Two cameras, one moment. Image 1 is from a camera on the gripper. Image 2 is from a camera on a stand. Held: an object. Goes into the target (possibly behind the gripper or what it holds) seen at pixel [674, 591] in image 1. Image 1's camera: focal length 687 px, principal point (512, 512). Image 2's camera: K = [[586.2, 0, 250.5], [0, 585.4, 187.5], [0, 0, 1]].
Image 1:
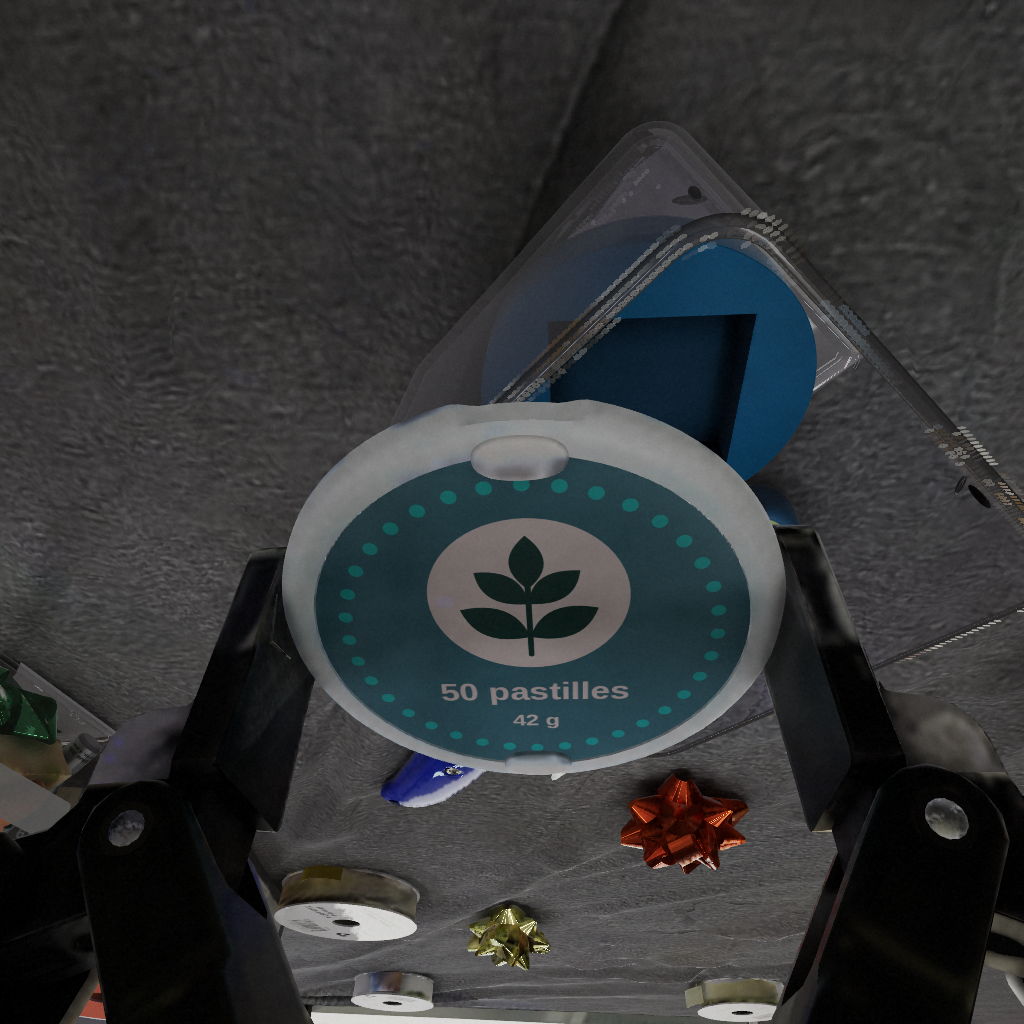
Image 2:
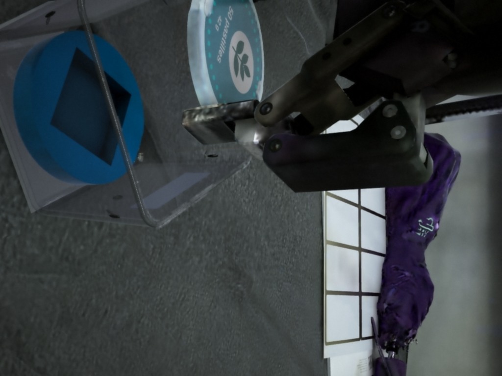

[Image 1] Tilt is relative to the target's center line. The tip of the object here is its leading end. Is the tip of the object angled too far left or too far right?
Too far left
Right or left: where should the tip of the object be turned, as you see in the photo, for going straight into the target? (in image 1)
right
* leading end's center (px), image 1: (530, 612)
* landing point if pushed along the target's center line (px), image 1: (532, 556)
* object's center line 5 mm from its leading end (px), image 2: (235, 52)
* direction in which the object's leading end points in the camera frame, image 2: [-0.92, 0.00, 0.38]
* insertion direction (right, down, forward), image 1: [0.04, -0.70, 0.71]
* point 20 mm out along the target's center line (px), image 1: (691, 689)
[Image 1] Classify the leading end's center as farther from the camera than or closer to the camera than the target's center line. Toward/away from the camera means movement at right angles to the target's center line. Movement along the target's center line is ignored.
closer
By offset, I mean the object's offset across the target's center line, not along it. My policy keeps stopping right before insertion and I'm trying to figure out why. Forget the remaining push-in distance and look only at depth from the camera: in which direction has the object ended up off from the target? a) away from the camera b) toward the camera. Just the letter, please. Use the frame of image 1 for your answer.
b
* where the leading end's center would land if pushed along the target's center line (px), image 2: (204, 57)
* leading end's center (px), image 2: (225, 53)
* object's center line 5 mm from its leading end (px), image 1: (530, 635)
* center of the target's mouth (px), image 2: (182, 89)
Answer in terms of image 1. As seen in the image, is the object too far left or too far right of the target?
Too far left
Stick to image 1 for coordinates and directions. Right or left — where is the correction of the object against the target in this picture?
Right
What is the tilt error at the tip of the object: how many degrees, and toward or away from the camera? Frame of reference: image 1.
8° away from the camera
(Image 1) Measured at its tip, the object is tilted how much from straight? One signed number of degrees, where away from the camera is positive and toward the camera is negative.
+8°
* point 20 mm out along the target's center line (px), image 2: (219, 82)
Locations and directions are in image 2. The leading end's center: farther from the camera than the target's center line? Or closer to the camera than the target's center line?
farther
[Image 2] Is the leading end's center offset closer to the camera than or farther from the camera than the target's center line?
farther
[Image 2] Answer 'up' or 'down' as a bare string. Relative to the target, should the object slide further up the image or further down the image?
down
